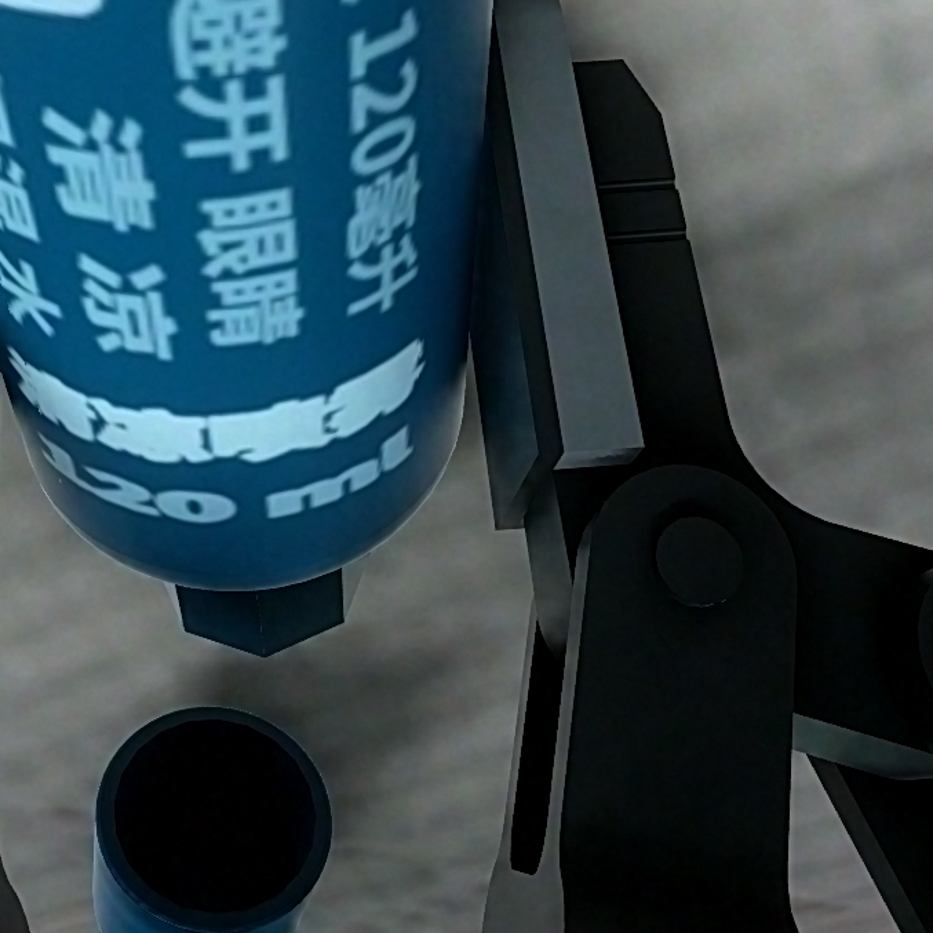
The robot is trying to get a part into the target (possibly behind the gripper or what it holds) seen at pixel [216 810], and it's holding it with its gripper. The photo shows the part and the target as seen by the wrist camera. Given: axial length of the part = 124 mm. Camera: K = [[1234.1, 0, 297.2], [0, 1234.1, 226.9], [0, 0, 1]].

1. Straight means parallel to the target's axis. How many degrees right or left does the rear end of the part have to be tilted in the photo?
10° right.
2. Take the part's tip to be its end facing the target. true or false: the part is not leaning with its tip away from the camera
false
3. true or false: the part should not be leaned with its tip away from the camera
true
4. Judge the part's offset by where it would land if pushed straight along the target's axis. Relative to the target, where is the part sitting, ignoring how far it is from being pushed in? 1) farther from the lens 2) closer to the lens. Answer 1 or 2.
1
